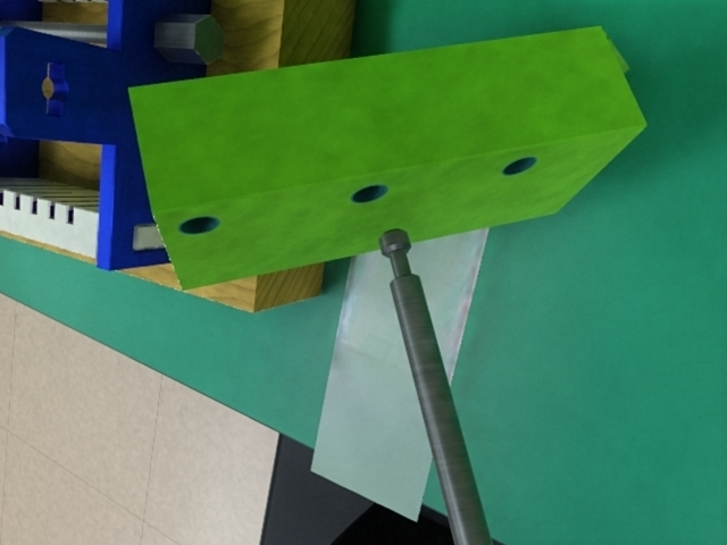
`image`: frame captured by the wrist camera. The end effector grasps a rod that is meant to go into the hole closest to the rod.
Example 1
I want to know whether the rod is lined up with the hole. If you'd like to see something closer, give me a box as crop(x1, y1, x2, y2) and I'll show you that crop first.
crop(270, 120, 550, 400)
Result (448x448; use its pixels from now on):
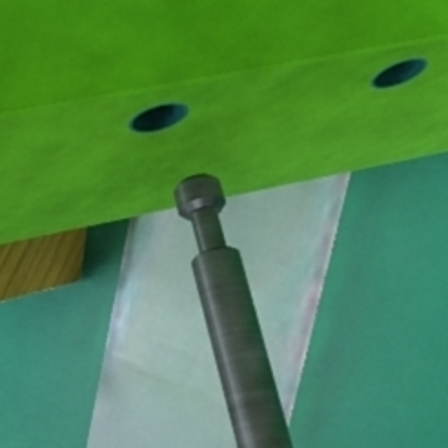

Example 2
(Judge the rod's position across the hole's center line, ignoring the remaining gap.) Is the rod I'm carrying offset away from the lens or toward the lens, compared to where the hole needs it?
It's offset away from the lens.

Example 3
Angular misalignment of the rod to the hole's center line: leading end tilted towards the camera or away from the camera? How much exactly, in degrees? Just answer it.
5° away

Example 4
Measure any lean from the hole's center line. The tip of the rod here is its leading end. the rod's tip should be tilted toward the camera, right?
yes

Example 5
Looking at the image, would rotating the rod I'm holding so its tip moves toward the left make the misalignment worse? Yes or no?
No

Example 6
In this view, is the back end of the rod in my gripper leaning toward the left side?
Yes
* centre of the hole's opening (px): (158, 118)
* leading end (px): (195, 182)
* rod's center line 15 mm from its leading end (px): (225, 295)
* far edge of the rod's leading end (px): (198, 191)
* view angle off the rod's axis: 66°
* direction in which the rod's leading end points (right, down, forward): [-0.21, -0.91, 0.37]
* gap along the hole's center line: 7.1 mm
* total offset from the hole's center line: 5.8 mm
